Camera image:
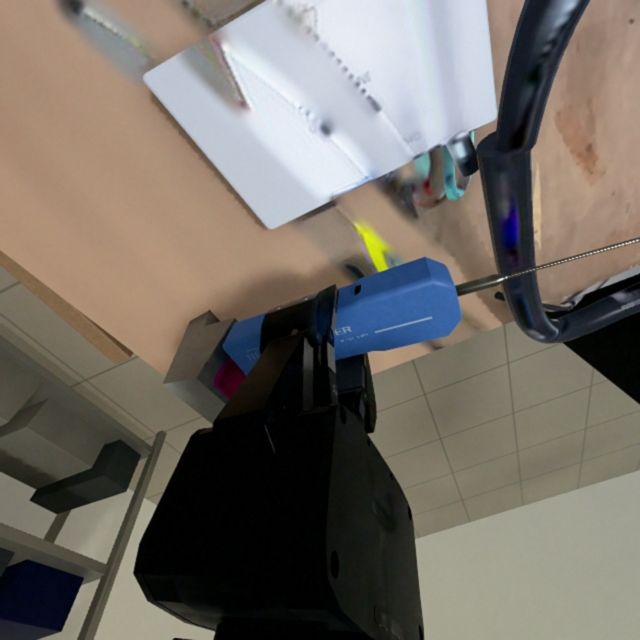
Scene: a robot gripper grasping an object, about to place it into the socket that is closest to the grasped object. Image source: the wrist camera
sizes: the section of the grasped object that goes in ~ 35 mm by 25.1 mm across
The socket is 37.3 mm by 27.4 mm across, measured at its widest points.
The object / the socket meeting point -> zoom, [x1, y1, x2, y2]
[180, 190, 460, 470]
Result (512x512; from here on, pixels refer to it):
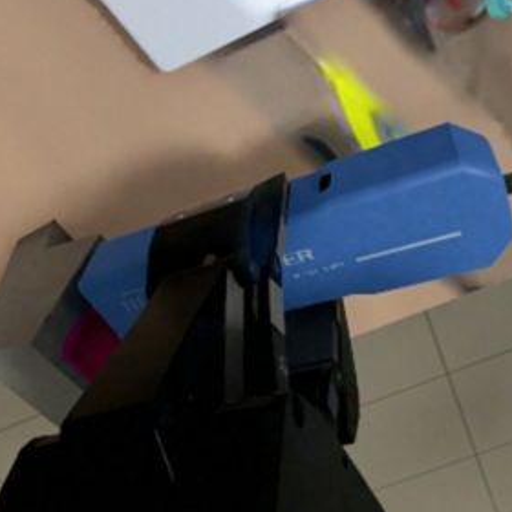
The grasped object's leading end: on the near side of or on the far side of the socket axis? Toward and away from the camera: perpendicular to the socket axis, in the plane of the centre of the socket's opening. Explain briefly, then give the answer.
Leading end at (111, 296), socket at (115, 353)
Gap along the axis ≈ 4.9 mm
Pushed straight in, it lands at (102, 298)
Its miss has a component of 5.4 px to the near side
Scale that way ≈ 1.98 px/mm
Offset = 5.4 / 1.98 = 2.7 mm
Final answer: Near side
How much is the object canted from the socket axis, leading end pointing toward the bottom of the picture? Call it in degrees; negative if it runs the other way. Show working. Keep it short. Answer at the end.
Leading end at (111, 296)
50 mm back along its center line: (231, 262)
If it were straight, that would be at (223, 273)
The difference has a component of 10.5 px toward the top of the picture
At about 3.01 px/mm, that's 10.5 / 3.01 = 3.5 mm
Its tail end leans asin(3.5 / 50) = 4° that way, so its leading end points toward the bottom of the picture
Final answer: 4
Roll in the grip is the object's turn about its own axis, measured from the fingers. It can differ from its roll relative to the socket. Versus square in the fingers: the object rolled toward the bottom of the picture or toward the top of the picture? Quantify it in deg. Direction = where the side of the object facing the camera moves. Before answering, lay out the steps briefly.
Across its leading end, its midline runs from (85, 264) to (136, 325)
Square in the fingers, that would run from (85, 264) to (136, 325)
So it's rolled about 0°
Final answer: 0°
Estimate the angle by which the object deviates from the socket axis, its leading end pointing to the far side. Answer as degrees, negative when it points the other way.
-8
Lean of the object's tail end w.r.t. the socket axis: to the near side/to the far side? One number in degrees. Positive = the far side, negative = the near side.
8
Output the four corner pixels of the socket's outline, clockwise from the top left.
(100, 293), (157, 353), (130, 413), (65, 353)
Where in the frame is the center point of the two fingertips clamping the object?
(273, 244)
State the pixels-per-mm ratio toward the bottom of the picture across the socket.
2.7
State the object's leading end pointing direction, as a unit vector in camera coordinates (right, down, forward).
[-0.90, 0.26, 0.36]
